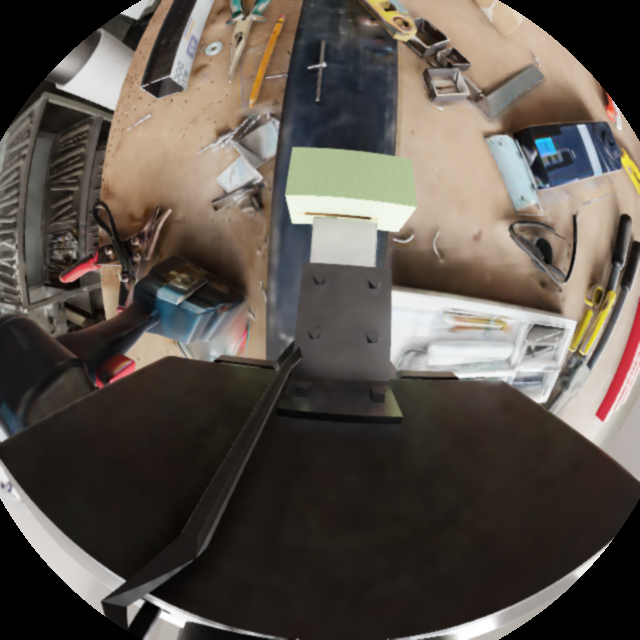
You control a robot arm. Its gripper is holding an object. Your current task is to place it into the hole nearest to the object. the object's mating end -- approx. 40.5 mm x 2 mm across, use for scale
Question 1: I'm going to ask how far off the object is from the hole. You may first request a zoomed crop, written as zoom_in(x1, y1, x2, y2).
zoom_in(280, 160, 420, 300)
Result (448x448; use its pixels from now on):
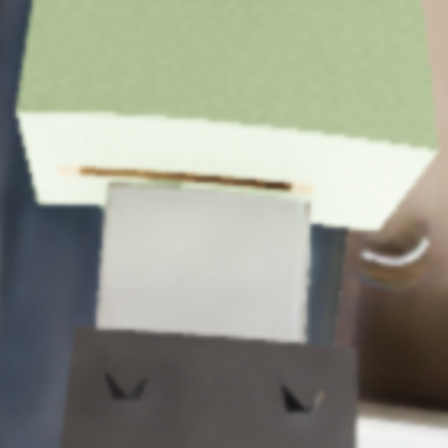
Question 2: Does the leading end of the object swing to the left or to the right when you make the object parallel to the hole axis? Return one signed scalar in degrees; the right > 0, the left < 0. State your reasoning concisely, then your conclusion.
Leading end at [209, 187]
20 mm back along its center line: [204, 285]
If it were straight, that would be at [205, 280]
The difference has a component of 0.5 px to the left
At about 5.22 px/mm, that's 0.5 / 5.22 = 0.1 mm
Its back end leans asin(0.1 / 20) = 0° that way
Answer: 0
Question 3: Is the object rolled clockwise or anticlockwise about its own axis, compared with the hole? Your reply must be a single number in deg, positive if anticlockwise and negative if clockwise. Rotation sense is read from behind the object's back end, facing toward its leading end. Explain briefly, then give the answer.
Across its leading end, its midline runs from [107, 182] to [310, 195]
Matched to the hole, that would run from [107, 180] to [309, 196]
So it's rolled about 3° anticlockwise
Answer: 3
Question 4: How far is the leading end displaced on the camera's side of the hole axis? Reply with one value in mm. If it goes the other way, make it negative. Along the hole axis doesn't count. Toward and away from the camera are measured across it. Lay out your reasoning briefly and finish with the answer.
Leading end at [209, 187], hole at [186, 177]
Gap along the axis ≈ 1.1 mm
Pushed straight in, it lands at [209, 182]
Its miss has a component of 4.0 px further from the camera
Scale that way ≈ 2.27 px/mm
Offset = 4.0 / 2.27 = 1.8 mm
Answer: -1.8
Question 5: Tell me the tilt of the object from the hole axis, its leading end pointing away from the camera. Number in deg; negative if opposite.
-10
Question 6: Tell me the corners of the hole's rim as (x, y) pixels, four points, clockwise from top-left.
[78, 166], [293, 183], [290, 191], [79, 174]
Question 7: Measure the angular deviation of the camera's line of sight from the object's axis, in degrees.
73
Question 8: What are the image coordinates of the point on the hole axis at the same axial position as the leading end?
[185, 182]
